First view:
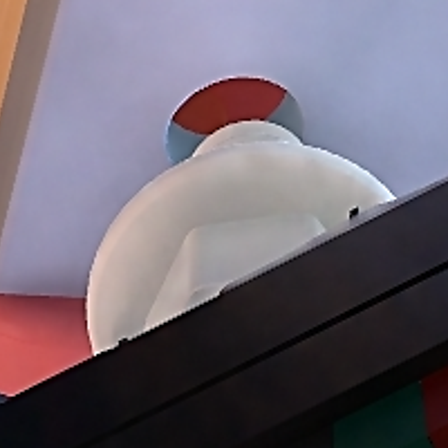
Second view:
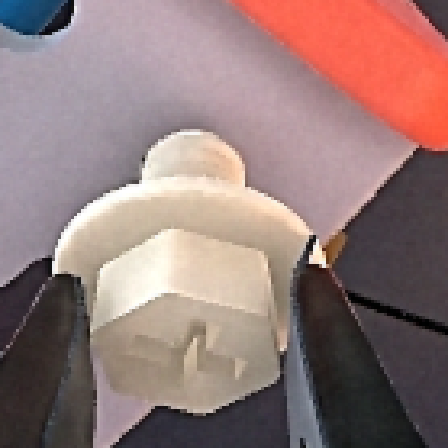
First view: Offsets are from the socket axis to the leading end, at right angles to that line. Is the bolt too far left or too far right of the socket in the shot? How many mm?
Right, 1 mm
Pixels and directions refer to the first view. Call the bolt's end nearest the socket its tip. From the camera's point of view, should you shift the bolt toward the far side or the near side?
The near side
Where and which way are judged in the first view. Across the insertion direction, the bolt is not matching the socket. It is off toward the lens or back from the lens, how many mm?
Back from the lens, 4 mm.
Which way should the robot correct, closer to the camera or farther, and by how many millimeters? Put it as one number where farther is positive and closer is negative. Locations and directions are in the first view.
-4 mm
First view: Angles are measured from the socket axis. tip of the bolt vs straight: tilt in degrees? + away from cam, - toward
+14°
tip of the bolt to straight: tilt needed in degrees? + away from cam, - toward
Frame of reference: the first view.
-14°
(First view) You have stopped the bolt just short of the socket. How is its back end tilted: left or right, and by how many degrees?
Left, 4°
